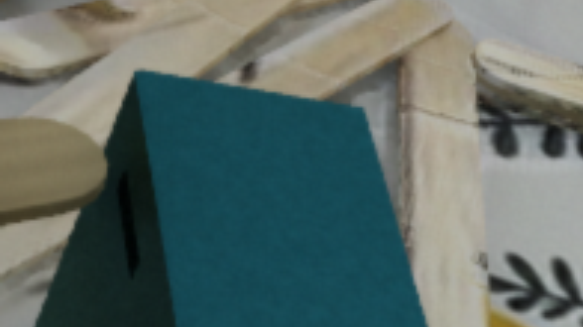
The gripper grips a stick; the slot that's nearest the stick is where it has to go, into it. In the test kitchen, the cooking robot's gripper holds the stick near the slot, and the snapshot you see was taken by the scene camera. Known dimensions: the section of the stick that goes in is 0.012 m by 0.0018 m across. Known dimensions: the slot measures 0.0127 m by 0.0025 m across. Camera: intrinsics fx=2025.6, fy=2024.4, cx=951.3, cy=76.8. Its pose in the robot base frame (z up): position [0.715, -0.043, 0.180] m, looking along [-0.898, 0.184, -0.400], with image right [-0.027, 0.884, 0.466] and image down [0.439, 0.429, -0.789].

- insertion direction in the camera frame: [0.79, 0.18, 0.58]

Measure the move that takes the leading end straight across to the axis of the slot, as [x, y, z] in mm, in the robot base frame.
[6.9, 3.6, -1.2]

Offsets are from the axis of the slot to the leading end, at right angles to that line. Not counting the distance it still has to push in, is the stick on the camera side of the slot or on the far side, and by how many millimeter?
On the far side, 6 mm.

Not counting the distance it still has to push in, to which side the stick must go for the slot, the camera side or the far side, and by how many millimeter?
To the camera side, 6 mm.
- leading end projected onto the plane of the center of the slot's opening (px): (123, 158)
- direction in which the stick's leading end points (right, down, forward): [0.70, -0.14, 0.70]

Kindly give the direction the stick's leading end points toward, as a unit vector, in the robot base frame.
[-0.71, 0.69, 0.16]
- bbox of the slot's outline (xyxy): [116, 166, 139, 282]

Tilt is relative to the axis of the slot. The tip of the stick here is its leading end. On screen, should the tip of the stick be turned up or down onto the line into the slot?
down

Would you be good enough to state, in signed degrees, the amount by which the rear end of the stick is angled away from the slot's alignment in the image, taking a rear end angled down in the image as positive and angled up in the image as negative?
+18°

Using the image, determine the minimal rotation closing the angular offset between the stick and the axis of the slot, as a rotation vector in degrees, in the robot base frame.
[-8, -4, -18]
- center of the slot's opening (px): (127, 223)

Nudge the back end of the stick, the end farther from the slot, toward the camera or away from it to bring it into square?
Away from it

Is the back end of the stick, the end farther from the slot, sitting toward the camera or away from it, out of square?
Toward the camera

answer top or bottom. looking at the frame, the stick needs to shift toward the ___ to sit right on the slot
bottom
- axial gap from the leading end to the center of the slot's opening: 2 mm
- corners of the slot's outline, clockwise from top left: (125, 166), (139, 260), (130, 282), (116, 187)
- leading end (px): (100, 155)
